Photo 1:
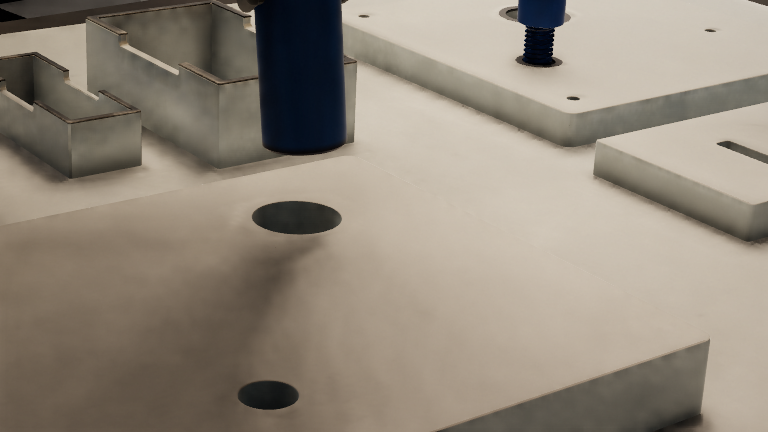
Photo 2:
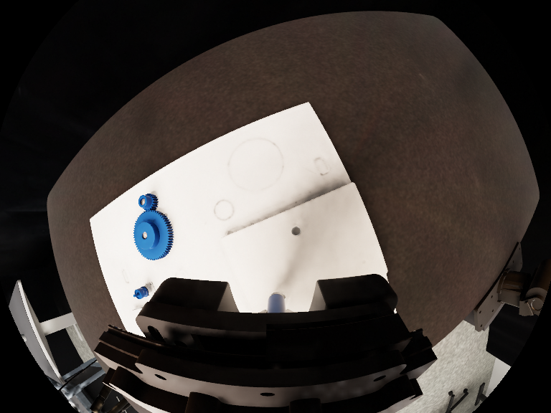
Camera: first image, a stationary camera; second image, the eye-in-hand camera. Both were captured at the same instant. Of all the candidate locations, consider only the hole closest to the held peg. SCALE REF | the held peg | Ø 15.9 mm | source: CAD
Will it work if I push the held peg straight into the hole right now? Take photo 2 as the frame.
No. Swing the held peg's rear end 4 degrees left and 4 degrees towards the camera, pivoting on its leading end. Shift the held peg 0.8 mm right and 5.2 mm away from the camera. Then guide it straight in.
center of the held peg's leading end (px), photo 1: (304, 144)
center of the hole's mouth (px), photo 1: (296, 216)
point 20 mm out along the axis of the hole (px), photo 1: (299, 118)
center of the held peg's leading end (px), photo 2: (276, 301)
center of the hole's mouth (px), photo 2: (277, 299)
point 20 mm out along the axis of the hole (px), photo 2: (276, 307)
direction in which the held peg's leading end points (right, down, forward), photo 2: [0.00, 0.01, 1.00]
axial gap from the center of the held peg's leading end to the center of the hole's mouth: 16.6 mm
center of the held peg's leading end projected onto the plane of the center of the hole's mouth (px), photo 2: (277, 294)
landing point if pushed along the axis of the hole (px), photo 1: (302, 226)
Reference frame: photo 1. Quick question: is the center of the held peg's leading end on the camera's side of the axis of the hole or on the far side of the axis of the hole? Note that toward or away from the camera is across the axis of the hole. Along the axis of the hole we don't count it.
camera's side
